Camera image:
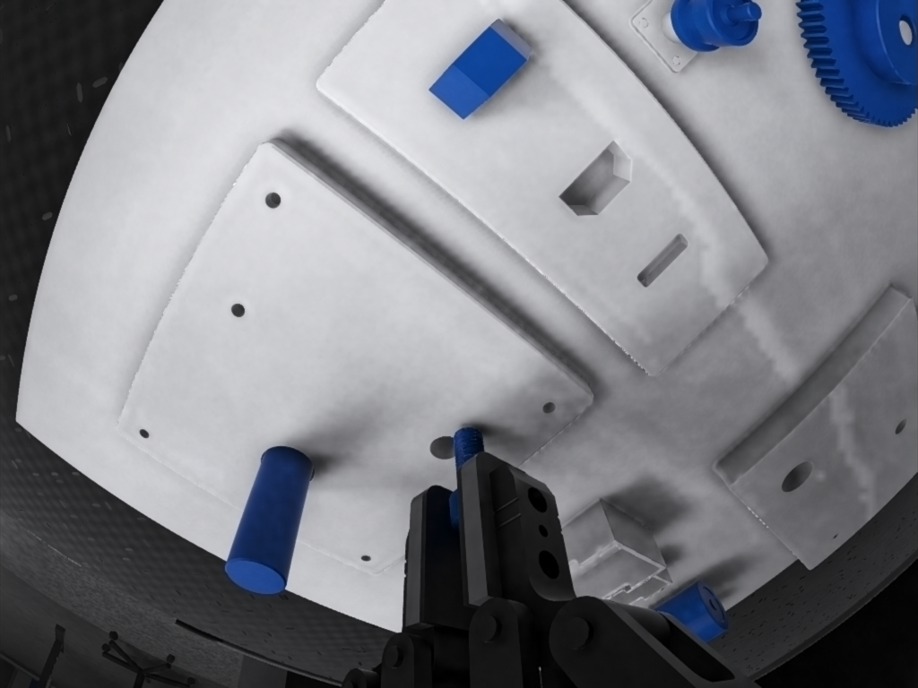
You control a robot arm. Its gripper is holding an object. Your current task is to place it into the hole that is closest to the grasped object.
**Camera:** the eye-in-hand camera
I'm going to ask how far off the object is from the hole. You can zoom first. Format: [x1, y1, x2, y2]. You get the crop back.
[410, 350, 560, 500]
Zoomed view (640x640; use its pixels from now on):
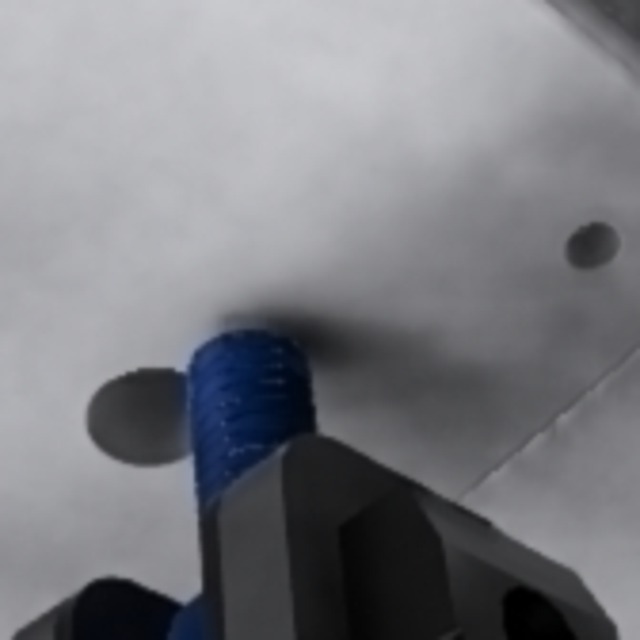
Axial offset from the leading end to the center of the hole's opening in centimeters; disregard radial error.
0.15 cm
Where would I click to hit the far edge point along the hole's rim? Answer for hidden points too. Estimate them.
[158, 466]
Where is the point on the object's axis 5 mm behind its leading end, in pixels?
[253, 424]
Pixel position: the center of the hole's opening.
[152, 419]
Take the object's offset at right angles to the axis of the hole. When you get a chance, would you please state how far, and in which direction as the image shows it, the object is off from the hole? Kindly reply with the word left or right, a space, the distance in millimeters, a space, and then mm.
right 6.7 mm
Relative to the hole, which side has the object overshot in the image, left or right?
Right
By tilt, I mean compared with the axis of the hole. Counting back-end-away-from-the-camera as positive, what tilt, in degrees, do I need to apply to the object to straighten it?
-11 degrees
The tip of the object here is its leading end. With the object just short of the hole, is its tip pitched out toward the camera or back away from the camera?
Out toward the camera
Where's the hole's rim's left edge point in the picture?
[87, 425]
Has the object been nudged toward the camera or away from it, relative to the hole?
Toward it
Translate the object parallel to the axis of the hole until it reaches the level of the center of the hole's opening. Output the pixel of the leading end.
[245, 350]
